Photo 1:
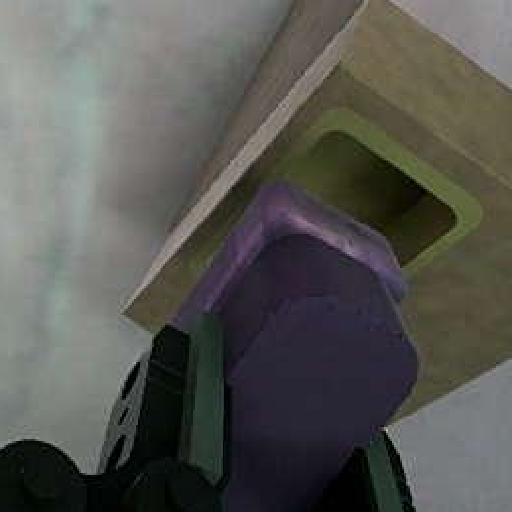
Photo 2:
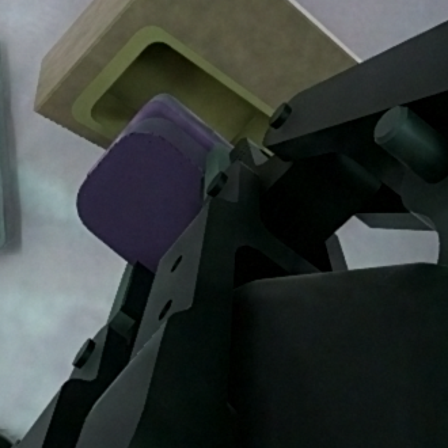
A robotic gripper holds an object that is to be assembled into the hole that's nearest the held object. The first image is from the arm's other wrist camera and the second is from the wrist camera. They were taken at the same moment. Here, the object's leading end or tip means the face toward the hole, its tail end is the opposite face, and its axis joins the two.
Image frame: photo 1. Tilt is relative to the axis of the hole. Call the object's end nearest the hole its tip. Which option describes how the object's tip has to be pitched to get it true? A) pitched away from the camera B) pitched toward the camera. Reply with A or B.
B
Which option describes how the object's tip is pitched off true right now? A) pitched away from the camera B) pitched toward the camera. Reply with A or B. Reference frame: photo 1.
A
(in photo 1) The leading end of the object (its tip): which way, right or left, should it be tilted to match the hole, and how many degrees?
Right, 17°
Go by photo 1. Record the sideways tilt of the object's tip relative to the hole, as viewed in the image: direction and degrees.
Left, 17°
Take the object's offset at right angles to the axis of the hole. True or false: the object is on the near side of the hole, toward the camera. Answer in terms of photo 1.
False
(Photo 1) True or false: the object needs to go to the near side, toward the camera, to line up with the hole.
True
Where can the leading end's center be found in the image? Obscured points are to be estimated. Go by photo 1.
[255, 317]
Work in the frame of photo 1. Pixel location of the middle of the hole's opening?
[318, 244]
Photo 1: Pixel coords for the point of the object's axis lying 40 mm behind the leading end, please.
[271, 455]
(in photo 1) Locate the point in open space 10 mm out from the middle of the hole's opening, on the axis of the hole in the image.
[307, 274]
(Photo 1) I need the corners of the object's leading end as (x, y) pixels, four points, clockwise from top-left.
[271, 168], [395, 240], [241, 450], [121, 391]
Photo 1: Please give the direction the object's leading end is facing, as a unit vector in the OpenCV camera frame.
[-0.05, -0.25, 0.97]
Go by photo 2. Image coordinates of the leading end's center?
[206, 190]
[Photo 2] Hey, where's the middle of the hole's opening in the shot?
[195, 124]
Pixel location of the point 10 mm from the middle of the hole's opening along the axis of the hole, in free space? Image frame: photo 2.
[200, 141]
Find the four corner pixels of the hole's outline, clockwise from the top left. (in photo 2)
[155, 35], [291, 132], [227, 196], [84, 115]
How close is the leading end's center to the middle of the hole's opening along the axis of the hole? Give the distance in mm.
25.1 mm
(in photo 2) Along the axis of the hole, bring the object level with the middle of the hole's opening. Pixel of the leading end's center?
[193, 142]
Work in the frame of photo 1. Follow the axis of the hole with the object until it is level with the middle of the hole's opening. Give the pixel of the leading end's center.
[288, 239]
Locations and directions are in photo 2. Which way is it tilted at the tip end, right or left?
right
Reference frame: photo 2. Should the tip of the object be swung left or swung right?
It should be swung left.
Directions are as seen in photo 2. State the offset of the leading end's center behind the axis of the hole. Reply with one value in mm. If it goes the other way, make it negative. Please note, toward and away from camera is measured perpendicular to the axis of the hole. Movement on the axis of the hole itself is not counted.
+7.2
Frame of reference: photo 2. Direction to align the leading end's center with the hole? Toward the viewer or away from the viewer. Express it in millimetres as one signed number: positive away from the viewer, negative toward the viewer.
-7.2
